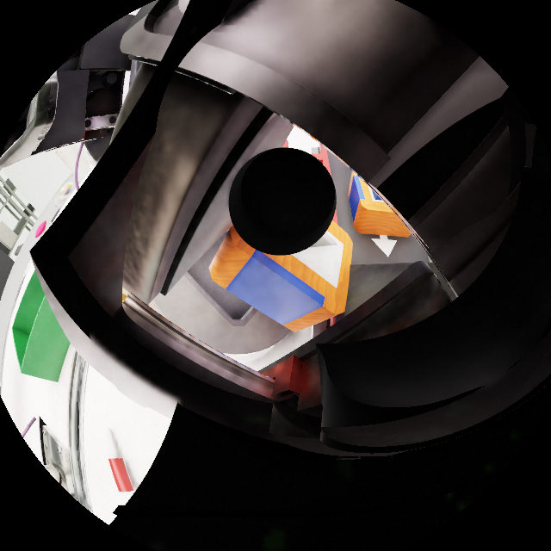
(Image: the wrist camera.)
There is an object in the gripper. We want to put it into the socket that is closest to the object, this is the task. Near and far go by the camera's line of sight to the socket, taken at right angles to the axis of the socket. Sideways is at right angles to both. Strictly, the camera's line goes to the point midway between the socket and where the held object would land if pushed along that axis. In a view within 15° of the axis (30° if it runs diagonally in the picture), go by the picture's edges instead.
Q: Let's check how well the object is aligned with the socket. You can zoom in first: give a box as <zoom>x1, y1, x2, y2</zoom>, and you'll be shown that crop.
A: <zoom>110, 160, 400, 450</zoom>
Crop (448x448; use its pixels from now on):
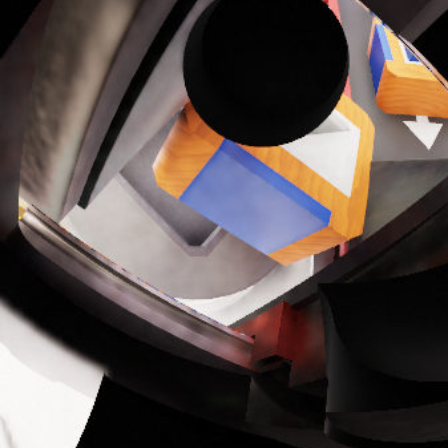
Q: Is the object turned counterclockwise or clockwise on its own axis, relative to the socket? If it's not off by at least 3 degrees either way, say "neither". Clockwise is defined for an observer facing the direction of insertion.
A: Counterclockwise
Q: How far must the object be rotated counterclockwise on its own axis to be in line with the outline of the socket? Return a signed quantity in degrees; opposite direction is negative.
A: -14
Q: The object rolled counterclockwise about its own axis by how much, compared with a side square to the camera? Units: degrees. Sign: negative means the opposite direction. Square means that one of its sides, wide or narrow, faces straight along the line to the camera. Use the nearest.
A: +16
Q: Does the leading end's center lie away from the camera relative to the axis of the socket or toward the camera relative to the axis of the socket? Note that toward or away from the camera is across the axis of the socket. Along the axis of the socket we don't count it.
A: Toward
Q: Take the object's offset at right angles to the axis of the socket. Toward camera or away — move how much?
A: 5 mm away from the camera.
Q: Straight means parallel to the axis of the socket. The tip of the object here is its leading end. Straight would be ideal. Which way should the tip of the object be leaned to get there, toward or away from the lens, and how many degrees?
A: Toward the lens, 3°
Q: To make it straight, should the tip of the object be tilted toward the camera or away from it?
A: The tip should be tilted 3° toward the camera.
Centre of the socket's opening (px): [190, 161]
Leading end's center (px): [254, 164]
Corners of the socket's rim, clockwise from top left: [95, 145], [187, 91], [268, 173], [198, 254]
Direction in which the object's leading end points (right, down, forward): [-0.50, 0.43, 0.75]
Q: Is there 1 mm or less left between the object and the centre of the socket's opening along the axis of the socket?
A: No
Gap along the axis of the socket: 31 mm
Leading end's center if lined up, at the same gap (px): [220, 122]
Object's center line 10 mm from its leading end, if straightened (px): [268, 151]
